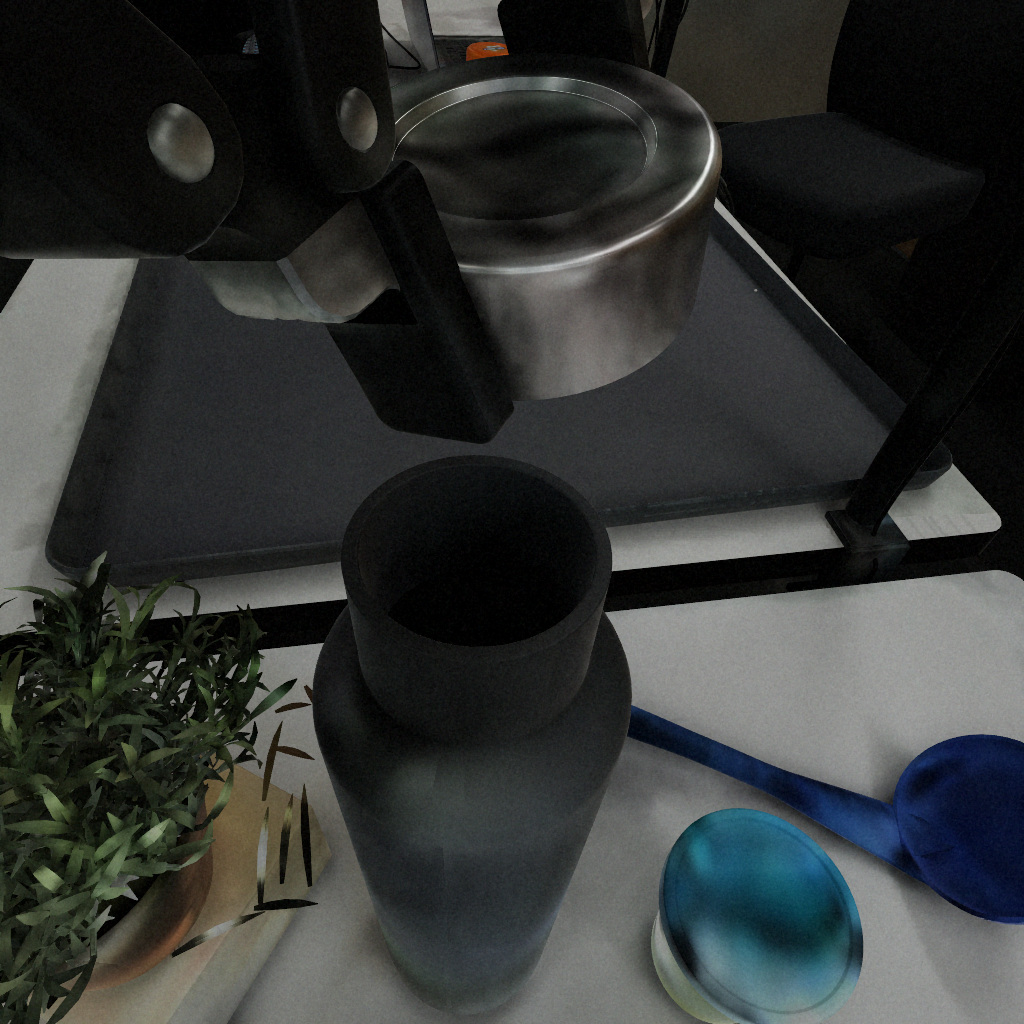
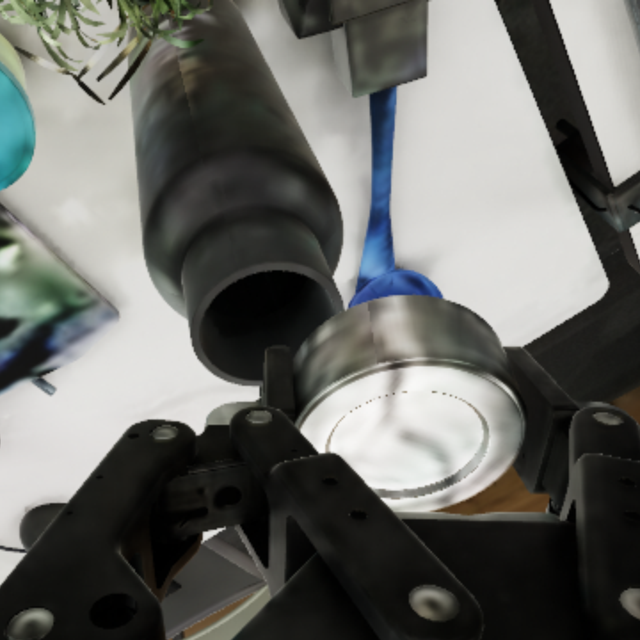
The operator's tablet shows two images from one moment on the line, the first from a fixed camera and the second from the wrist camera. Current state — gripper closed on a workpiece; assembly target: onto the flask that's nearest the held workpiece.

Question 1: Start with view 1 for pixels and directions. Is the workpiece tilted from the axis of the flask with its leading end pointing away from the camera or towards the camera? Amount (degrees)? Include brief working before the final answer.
If it were straight, the workpiece would be seen about 62° from end-on
It's seen about 53° from end-on
Its back end leans 62 - 53 = 9° towards the camera, so its leading end points away from the camera
Answer: away, 9 degrees
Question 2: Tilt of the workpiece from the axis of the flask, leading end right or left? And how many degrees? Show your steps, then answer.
Leading end at (525, 280)
20 mm back along its center line: (518, 162)
If it were straight, that would be at (534, 152)
The difference has a component of 15.4 px left
At about 6.92 px/mm, that's 15.4 / 6.92 = 2.2 mm
Its back end leans asin(2.2 / 20) = 6° that way, so its leading end points right
Answer: right, 6 degrees
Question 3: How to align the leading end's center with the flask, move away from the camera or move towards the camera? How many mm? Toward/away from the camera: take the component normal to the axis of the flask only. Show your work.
View 1: leading end at (525, 280), flask at (478, 544)
View 2: leading end at (393, 383), flask at (268, 330)
Let g be the gap along the axis, d the offset away from view 1's camera, and s the offset to the right in view 1
s ≈ 5.6 mm
In view 1 it looks 44.2 mm out along the axis: 0.65 g + 0.76 d - 0.03 s = 44.2
In view 2 it looks 27.6 mm across the axis (right is positive): 0.97 d + 0.25 s = 27.6
Solving: g = 36.7 mm, d = 27.0 mm
Answer: towards, 27.0 mm
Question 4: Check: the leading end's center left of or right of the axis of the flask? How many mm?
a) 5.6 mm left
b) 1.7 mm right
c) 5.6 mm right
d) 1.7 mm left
c
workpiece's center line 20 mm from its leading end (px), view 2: (404, 439)
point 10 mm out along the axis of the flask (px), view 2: (275, 351)
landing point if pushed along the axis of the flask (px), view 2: (355, 300)
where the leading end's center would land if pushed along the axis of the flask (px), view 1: (513, 446)
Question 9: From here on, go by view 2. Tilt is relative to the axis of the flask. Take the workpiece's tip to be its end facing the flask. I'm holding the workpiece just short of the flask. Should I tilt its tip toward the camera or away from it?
Toward the camera.
